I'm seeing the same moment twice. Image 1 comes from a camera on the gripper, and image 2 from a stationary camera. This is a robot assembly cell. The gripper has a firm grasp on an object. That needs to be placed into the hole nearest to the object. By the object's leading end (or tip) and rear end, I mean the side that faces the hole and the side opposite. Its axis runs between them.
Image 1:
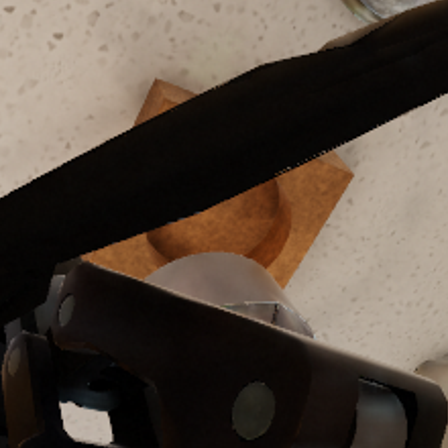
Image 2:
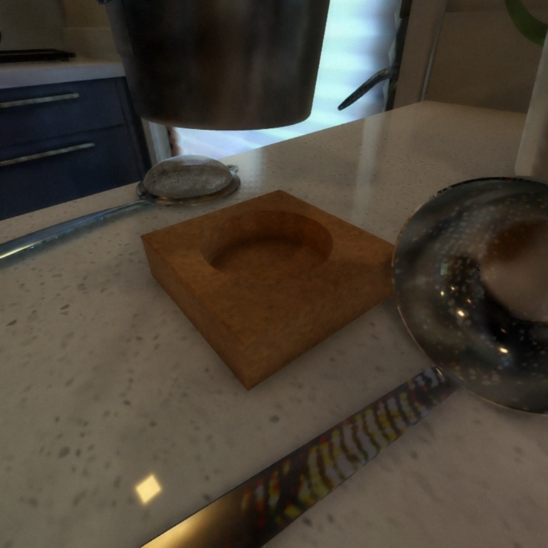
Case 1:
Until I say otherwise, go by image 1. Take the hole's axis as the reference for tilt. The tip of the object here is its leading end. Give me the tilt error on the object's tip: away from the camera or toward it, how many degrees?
Toward the camera, 2°
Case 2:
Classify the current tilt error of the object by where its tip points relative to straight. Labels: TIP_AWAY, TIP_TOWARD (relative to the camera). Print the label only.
TIP_TOWARD
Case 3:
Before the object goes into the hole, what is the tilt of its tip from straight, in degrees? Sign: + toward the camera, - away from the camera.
+2°
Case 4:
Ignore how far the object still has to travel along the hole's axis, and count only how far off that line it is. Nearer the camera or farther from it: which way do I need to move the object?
Farther from it.
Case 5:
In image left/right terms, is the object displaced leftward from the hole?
Yes
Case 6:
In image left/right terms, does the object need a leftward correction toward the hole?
No
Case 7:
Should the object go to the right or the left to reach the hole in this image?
The right
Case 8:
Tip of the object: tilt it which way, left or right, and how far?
2° to the right
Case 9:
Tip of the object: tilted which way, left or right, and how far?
2° to the left
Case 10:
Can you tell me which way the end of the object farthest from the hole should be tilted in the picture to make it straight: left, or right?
Left
